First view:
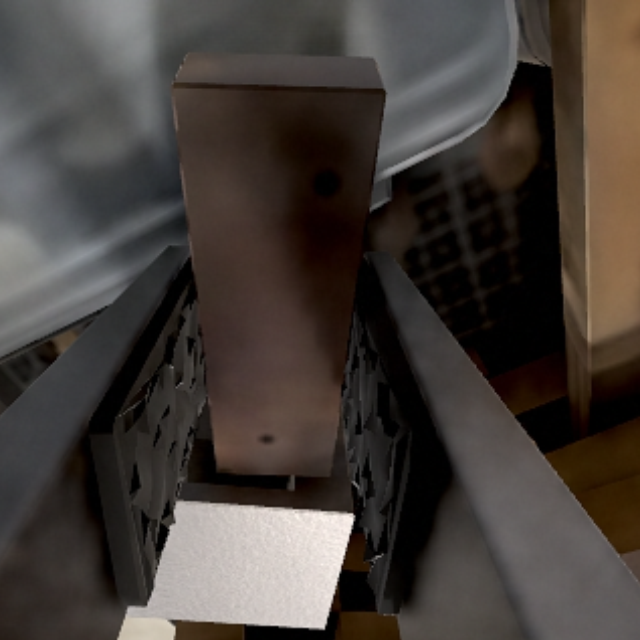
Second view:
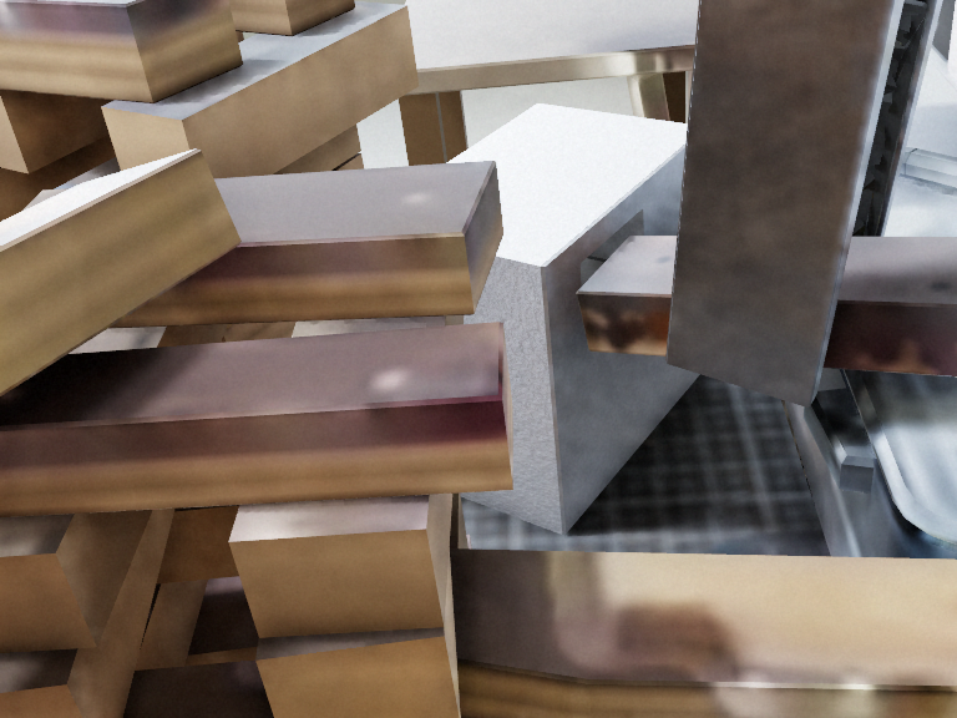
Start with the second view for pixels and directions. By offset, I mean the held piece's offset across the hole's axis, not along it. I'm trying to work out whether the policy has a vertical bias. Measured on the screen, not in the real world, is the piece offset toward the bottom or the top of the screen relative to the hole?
Bottom
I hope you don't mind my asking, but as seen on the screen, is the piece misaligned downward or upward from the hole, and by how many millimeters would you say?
Downward, 4.7 mm
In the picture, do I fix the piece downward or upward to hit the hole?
Fix it upward in the picture.
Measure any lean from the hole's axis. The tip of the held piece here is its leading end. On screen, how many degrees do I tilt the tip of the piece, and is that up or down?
10°, up
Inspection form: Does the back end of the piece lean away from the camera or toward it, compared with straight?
The back end leans 2° toward the camera.
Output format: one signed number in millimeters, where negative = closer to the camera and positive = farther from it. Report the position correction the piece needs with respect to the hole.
5.9
